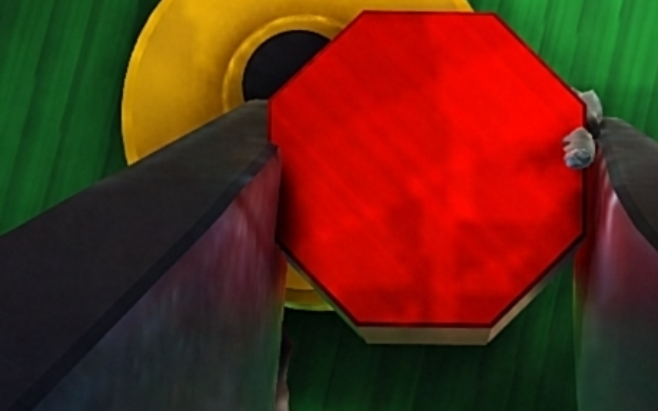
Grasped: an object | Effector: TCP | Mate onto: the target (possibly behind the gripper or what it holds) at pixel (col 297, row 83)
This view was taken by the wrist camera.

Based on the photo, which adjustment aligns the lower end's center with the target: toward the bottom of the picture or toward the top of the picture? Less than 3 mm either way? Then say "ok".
Up

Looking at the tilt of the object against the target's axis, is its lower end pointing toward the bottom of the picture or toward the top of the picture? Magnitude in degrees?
Down, 2.2°

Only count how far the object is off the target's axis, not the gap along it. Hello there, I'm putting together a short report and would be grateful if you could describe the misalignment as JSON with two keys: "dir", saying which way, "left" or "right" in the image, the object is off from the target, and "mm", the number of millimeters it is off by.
{"dir": "right", "mm": 9.4}

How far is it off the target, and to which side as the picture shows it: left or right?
9.4 mm to the right

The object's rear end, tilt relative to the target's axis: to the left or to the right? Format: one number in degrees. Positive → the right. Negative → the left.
0.9

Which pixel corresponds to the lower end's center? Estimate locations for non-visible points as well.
(428, 203)

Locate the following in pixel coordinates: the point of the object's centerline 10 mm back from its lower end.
(427, 179)

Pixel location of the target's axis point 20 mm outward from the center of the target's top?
(263, 22)

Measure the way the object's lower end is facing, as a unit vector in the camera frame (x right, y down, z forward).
[-0.02, 0.14, 0.99]

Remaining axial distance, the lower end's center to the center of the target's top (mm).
Hard to tell when looking along the axis: probably 0 to 10 mm. A look from the side would help.

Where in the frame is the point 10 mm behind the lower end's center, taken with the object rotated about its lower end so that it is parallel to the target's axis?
(424, 185)

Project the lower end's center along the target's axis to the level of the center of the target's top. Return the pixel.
(428, 204)
